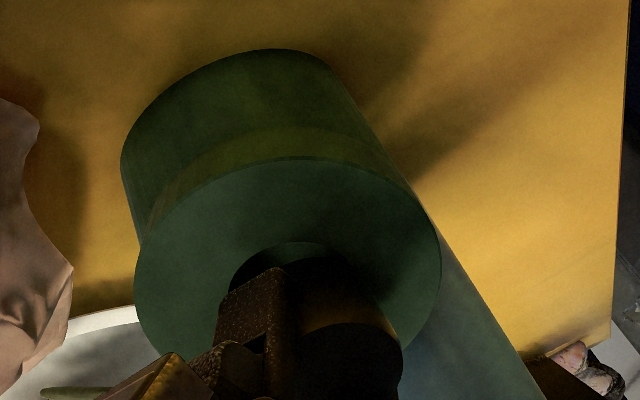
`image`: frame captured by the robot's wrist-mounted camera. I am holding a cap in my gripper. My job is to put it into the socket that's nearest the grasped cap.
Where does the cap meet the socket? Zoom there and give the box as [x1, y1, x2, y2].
[200, 130, 470, 400]
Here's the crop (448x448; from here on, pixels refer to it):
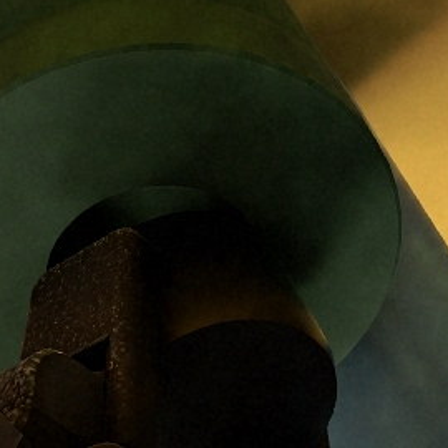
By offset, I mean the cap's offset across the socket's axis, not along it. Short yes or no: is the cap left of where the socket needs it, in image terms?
No
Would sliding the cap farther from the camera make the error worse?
Yes
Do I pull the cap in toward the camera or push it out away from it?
Pull it in toward the camera, 3.6 mm.
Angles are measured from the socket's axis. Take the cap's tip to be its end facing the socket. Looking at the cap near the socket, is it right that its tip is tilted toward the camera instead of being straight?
No
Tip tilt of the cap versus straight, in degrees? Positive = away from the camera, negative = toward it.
+3.9°
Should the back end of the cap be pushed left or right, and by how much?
Left, 7.3°
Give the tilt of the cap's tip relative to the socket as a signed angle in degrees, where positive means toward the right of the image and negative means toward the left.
-7.3°
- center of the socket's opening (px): [156, 276]
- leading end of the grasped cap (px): [180, 302]
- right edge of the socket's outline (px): [264, 256]
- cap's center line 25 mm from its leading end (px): [221, 404]
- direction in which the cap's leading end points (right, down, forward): [-0.26, -0.41, 0.87]
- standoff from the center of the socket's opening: 3.8 mm
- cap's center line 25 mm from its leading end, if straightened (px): [201, 417]
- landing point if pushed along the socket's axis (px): [177, 287]
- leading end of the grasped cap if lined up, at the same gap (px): [158, 290]
